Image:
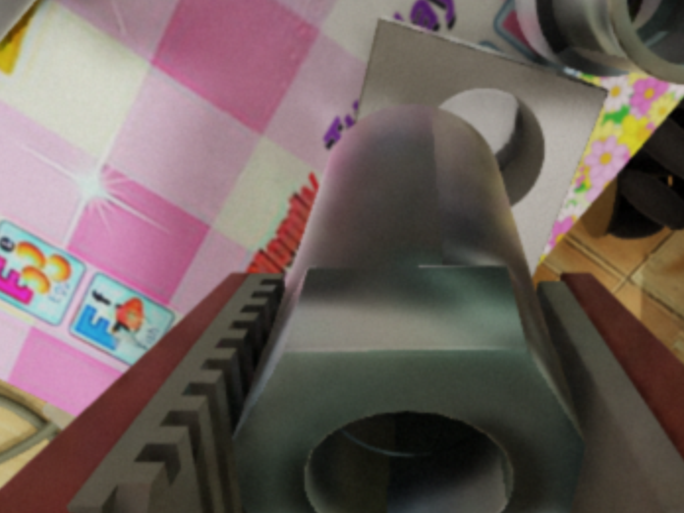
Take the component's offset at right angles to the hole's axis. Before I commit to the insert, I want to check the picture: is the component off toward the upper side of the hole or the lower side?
It's off toward the upper side in the picture.
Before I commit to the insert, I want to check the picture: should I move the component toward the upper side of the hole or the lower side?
Move it toward the lower side in the picture.
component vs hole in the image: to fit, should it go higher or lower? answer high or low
low
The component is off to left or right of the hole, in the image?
Left
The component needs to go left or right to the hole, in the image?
Right
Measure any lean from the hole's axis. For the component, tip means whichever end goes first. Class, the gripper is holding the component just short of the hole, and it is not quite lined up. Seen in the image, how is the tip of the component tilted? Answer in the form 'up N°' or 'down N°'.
up 8°
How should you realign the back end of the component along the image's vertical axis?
Tilt it up
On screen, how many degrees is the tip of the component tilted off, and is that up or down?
8°, up
